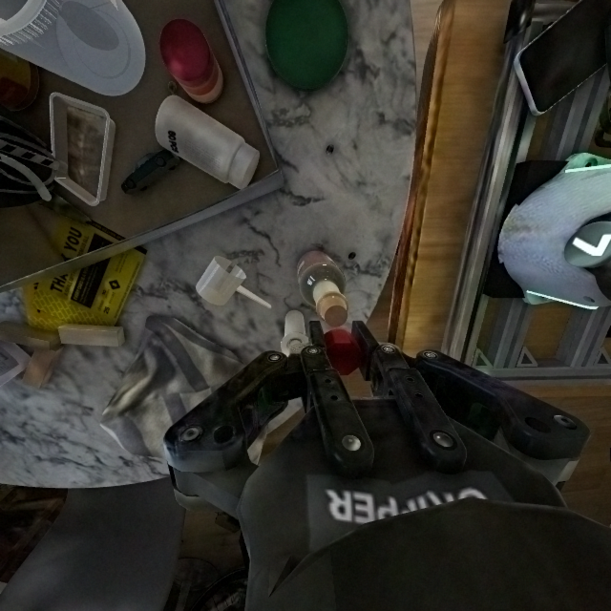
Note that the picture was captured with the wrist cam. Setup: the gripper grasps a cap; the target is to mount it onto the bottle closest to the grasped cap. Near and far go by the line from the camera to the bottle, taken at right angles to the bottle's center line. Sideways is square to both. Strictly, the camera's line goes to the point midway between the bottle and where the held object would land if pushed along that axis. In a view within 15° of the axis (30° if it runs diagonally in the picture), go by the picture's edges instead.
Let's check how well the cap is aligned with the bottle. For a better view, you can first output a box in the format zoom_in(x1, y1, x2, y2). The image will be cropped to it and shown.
zoom_in(280, 280, 380, 380)
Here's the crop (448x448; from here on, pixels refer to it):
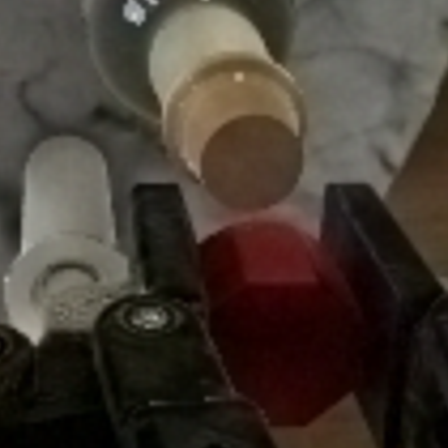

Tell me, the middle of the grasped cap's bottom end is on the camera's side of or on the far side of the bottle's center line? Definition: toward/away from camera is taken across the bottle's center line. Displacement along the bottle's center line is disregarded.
far side

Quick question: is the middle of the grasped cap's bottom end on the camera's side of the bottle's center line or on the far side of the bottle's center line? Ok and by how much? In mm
far side, 3 mm

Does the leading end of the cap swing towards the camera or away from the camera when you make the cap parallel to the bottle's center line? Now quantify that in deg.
away, 5 deg

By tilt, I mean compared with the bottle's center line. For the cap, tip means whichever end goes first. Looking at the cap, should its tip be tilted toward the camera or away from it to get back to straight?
away

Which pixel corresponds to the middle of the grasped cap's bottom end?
(256, 294)

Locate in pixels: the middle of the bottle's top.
(252, 164)

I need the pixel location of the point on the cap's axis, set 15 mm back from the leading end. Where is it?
(276, 359)

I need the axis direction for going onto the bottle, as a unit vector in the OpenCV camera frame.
[-0.06, -0.34, 0.94]

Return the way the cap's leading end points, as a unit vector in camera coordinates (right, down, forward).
[-0.06, -0.42, 0.91]

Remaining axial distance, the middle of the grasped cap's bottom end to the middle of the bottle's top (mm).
34 mm

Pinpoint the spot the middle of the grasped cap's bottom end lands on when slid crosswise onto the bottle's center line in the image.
(294, 257)

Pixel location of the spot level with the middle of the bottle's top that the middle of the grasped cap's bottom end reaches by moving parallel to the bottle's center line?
(220, 194)

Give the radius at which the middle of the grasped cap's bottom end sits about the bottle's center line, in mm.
7 mm
